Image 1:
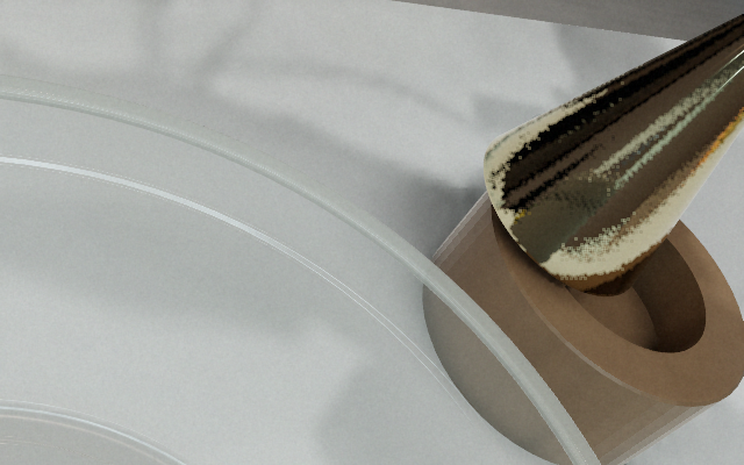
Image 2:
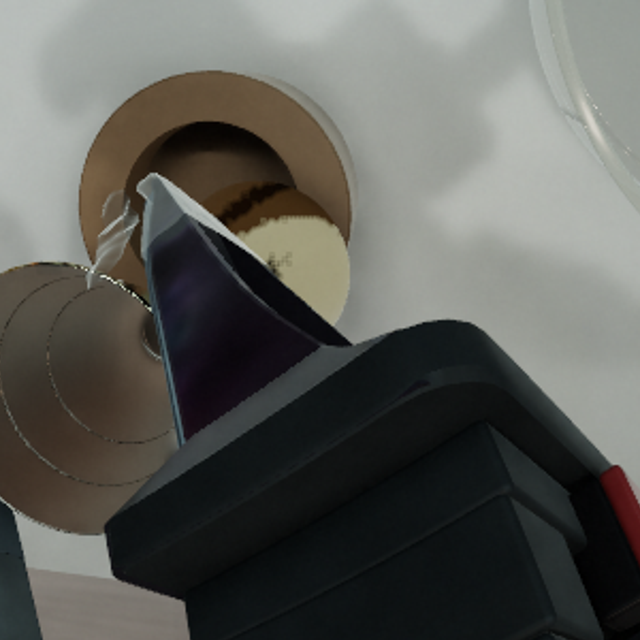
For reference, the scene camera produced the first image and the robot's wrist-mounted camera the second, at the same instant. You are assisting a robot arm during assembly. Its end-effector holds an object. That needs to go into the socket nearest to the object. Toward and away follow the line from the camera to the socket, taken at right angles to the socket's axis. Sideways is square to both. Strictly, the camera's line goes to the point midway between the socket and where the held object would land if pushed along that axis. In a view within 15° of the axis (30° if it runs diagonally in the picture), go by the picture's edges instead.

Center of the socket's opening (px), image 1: [624, 265]
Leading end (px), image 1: [562, 211]
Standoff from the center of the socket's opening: 2.9 mm
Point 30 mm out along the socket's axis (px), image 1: [703, 193]
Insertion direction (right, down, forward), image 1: [-0.44, 0.61, 0.66]
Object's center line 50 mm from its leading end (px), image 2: [207, 307]
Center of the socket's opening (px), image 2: [209, 213]
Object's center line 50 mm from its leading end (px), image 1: [711, 84]
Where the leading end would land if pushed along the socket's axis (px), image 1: [556, 217]
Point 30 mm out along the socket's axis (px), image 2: [183, 232]
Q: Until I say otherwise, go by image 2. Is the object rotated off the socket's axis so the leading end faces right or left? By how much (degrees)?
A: Right, 4°
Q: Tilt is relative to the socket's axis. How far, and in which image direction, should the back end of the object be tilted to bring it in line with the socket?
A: 4° to the right
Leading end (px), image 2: [259, 272]
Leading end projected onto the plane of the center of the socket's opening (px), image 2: [261, 269]
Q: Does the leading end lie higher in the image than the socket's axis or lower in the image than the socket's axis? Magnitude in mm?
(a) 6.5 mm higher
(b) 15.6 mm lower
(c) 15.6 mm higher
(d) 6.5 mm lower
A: b
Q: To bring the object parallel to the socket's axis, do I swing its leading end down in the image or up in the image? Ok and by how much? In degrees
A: Up, 4°
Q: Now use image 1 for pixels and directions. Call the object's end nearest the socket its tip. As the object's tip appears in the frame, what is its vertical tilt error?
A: Tip tilted up
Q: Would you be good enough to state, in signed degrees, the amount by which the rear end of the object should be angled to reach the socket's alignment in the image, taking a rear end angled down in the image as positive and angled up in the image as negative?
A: -5°
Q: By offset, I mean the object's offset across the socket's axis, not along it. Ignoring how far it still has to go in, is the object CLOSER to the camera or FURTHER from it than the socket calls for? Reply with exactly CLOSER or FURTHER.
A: CLOSER
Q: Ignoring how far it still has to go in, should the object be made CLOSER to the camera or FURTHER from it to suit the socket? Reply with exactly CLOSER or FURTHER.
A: FURTHER
